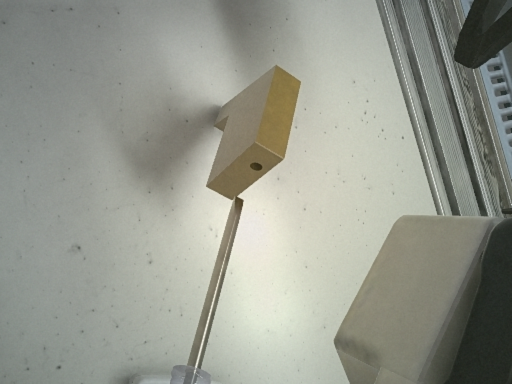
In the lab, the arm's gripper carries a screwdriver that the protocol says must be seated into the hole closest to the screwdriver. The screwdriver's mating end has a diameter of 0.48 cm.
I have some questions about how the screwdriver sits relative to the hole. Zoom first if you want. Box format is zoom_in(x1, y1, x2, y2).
zoom_in(170, 130, 310, 270)
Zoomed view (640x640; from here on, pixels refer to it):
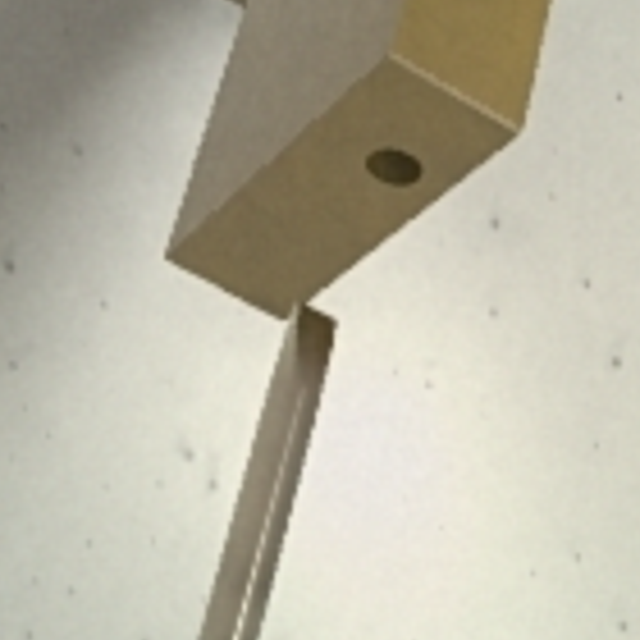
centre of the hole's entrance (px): [394, 167]
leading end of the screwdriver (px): [316, 311]
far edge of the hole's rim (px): [389, 184]
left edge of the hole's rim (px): [365, 159]
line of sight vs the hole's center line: 52°
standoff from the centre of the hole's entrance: 2.00 cm
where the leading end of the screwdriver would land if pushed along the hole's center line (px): [362, 144]
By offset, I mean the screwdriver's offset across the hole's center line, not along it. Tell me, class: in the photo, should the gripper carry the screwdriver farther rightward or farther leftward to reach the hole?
It should carry it farther rightward.
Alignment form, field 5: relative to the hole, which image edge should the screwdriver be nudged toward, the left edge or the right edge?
Right edge
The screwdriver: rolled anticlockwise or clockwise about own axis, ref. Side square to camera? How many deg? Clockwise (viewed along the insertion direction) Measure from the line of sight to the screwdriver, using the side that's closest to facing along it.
Hard to tell from this view: probably between 41° clockwise and 6° clockwise. A closer look or another angle would help.
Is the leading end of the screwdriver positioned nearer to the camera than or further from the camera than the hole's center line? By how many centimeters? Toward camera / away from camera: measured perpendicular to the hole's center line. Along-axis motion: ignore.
0.22 cm nearer
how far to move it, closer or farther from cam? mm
farther, 2.2 mm
